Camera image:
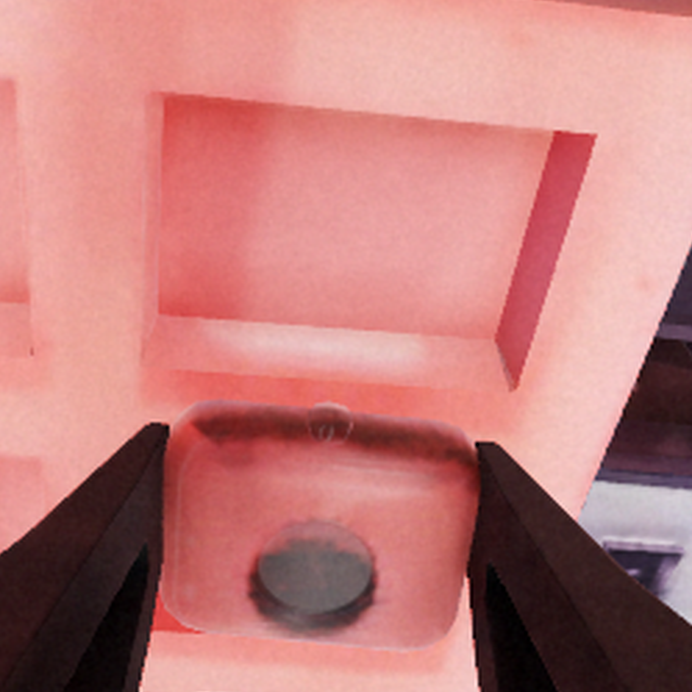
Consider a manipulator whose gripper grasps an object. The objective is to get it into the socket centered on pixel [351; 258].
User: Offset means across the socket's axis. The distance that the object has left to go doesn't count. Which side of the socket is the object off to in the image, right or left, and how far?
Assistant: Left, 7.6 mm
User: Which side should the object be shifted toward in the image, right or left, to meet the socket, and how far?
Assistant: Right, 7.6 mm
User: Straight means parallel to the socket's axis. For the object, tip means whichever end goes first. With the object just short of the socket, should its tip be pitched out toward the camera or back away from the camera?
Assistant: Out toward the camera
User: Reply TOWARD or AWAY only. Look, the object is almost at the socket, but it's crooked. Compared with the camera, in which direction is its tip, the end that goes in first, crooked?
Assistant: AWAY
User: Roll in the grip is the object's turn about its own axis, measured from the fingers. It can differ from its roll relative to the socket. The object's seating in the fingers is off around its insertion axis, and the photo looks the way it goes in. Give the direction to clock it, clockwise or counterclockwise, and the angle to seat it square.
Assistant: counterclockwise, 3°
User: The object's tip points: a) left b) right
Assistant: b
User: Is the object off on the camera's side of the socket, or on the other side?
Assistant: the other side
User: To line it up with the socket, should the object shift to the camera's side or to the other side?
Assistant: the camera's side
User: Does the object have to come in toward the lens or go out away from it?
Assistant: in
